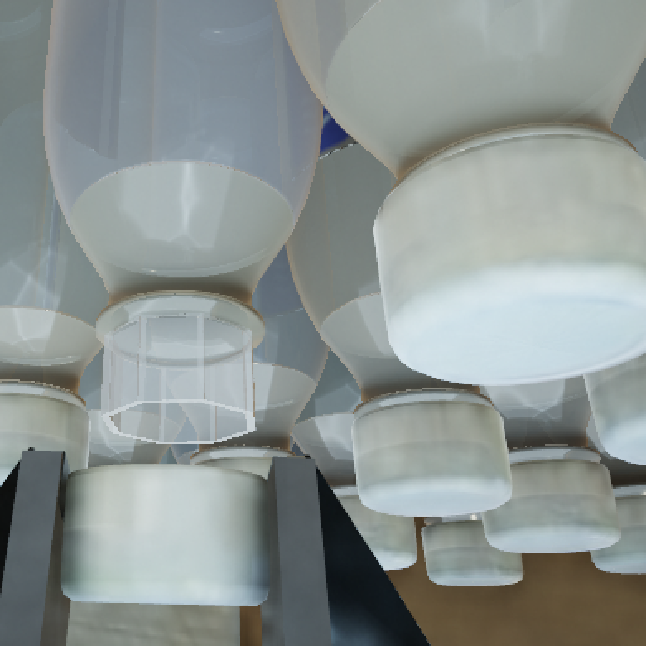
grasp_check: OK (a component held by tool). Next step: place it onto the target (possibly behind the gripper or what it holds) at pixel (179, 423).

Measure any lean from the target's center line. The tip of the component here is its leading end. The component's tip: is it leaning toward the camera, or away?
toward

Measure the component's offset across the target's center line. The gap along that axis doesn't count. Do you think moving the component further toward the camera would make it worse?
Yes

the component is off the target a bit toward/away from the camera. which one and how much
toward, 2.7 mm

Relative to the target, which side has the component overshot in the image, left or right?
Left
